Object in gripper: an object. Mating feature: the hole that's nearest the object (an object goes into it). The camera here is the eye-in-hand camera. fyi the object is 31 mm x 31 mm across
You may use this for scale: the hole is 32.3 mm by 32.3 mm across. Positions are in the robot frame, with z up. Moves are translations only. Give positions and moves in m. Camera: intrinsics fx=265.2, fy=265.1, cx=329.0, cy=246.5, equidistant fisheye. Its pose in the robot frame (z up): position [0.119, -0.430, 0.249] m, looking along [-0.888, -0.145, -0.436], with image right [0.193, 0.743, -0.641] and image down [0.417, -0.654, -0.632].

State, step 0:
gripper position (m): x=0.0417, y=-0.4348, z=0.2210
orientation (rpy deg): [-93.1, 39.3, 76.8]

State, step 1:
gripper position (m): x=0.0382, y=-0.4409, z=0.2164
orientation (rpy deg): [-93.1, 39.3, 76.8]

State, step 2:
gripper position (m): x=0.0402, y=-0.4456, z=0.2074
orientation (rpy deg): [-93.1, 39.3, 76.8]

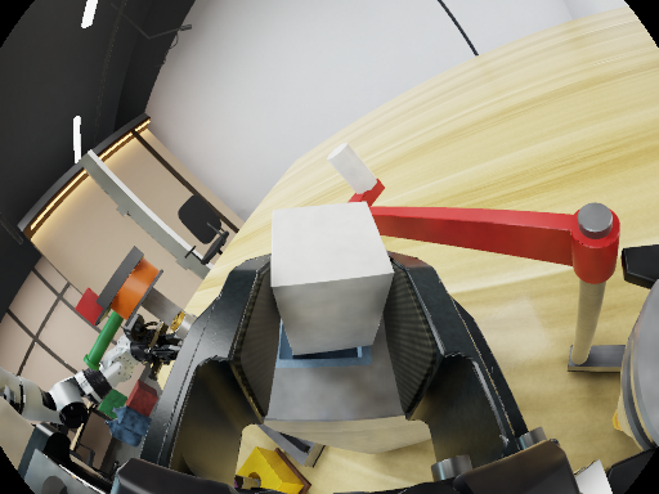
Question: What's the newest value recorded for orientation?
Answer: [-93.1, 39.3, 76.8]
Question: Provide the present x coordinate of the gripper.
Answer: 0.0402 m
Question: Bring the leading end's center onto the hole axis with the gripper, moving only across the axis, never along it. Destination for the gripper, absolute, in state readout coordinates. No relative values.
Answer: x=0.0411, y=-0.4489, z=0.2093
